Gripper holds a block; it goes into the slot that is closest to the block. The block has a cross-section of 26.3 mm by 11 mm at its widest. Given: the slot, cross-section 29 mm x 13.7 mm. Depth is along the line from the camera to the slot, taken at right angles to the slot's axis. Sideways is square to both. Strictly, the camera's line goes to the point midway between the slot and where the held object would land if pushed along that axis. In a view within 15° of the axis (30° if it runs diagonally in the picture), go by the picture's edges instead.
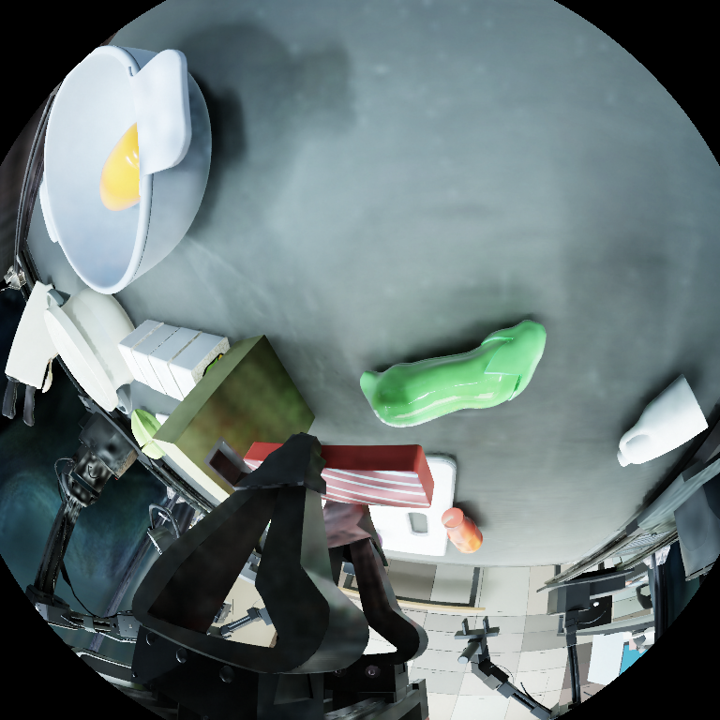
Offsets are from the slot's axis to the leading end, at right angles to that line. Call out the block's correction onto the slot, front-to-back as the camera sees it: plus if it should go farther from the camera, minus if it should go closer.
-4.2 mm

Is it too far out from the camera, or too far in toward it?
Too far out from the camera, 4.2 mm.

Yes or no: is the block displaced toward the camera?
No

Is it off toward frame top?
Yes

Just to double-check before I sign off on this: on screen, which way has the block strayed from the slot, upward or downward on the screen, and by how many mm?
Upward, 4.2 mm
